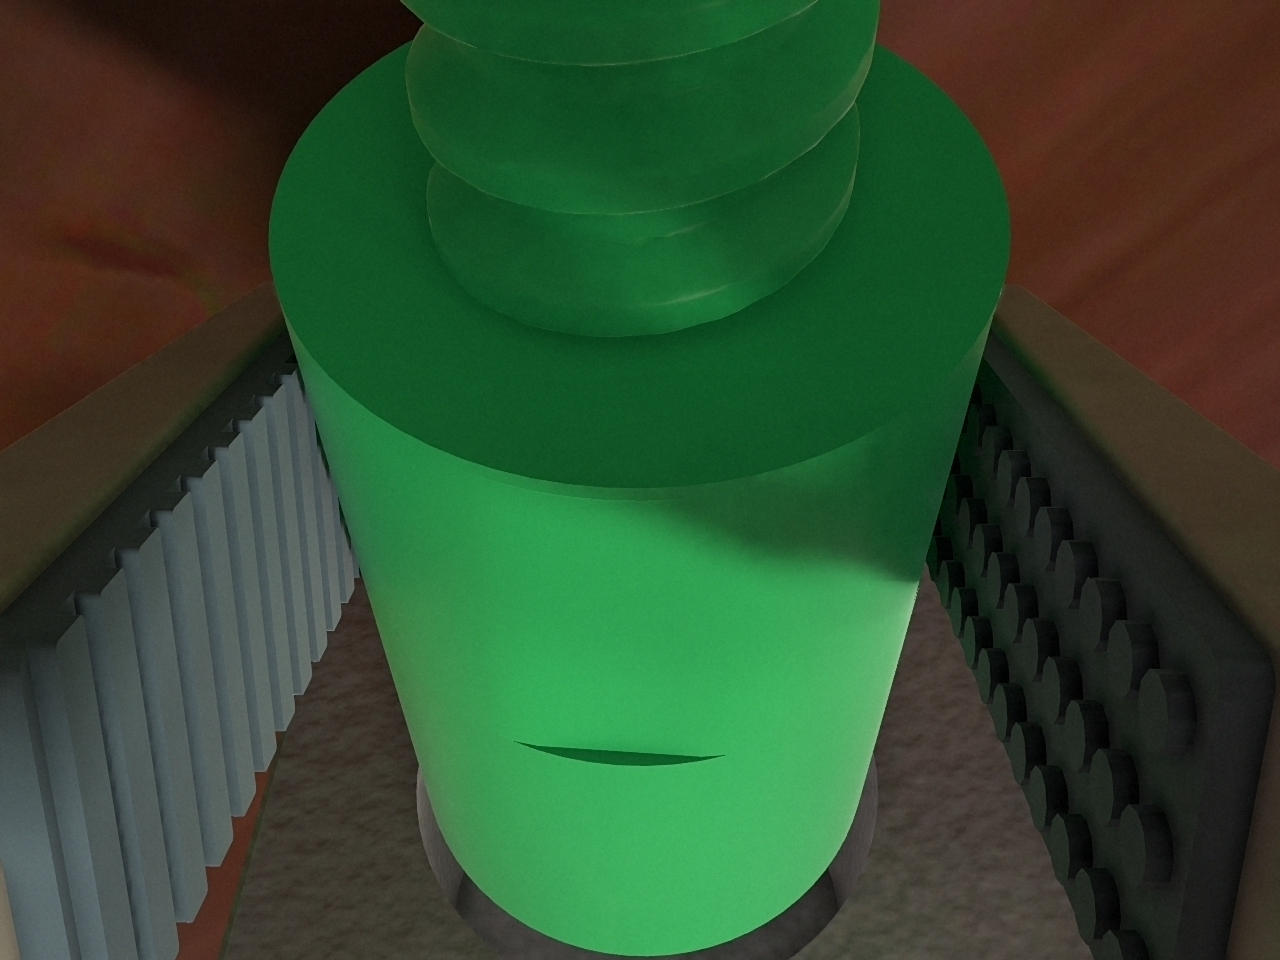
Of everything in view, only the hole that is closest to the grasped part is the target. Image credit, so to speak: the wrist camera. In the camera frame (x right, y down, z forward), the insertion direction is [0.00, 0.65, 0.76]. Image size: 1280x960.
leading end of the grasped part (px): [644, 736]
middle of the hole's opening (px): [647, 771]
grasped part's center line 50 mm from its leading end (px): [640, 392]
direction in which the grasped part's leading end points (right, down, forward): [0.01, 0.61, 0.79]
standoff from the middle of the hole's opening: 10 mm
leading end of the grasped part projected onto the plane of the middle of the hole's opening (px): [644, 788]

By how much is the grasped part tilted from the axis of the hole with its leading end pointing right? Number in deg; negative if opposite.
0

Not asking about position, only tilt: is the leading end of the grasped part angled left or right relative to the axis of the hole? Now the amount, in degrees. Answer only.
0 deg

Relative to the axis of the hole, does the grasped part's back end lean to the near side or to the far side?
near side

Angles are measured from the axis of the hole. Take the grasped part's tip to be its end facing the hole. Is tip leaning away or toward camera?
away

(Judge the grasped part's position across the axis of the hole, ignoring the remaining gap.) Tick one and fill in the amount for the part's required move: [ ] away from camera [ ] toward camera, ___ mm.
Away from camera, 2 mm

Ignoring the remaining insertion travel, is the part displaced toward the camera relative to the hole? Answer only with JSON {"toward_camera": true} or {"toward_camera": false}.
{"toward_camera": true}
